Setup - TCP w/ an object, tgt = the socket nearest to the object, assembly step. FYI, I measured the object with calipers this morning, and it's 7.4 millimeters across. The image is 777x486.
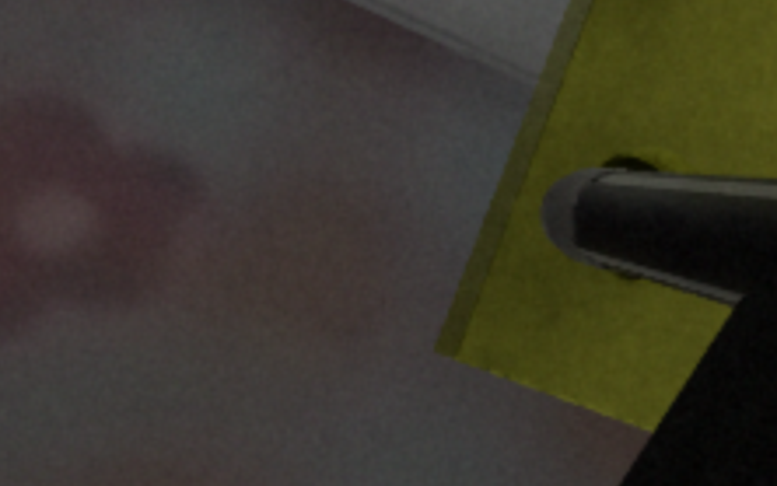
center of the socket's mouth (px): (648, 215)
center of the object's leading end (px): (579, 213)
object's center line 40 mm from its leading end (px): (707, 236)
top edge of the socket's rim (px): (648, 146)
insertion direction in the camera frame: [-0.28, 0.06, 0.96]

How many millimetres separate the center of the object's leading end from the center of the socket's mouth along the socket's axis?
Hard to tell when looking along the axis: about 4 to 20 mm. A look from the side would settle it.
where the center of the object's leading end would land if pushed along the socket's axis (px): (552, 217)

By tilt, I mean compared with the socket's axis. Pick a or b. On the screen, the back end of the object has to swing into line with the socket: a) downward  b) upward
b

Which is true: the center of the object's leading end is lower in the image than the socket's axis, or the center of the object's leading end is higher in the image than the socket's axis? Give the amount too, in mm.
0 mm
